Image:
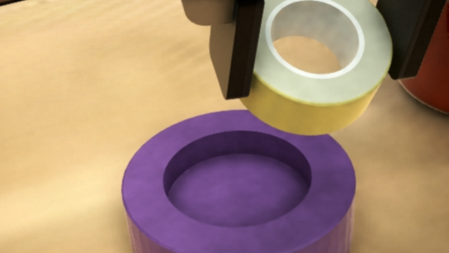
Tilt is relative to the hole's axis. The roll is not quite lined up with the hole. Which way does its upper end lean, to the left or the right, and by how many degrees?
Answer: To the right, 11°
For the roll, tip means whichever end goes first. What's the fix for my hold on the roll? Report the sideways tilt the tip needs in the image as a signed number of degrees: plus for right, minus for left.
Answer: 11°
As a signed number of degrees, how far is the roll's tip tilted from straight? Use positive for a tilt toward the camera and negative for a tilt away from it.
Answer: -26°
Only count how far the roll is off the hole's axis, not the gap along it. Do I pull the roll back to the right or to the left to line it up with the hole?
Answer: left
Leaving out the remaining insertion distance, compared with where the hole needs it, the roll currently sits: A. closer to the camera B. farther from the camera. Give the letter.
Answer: A
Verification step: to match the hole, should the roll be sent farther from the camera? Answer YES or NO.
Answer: YES
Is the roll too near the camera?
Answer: Yes
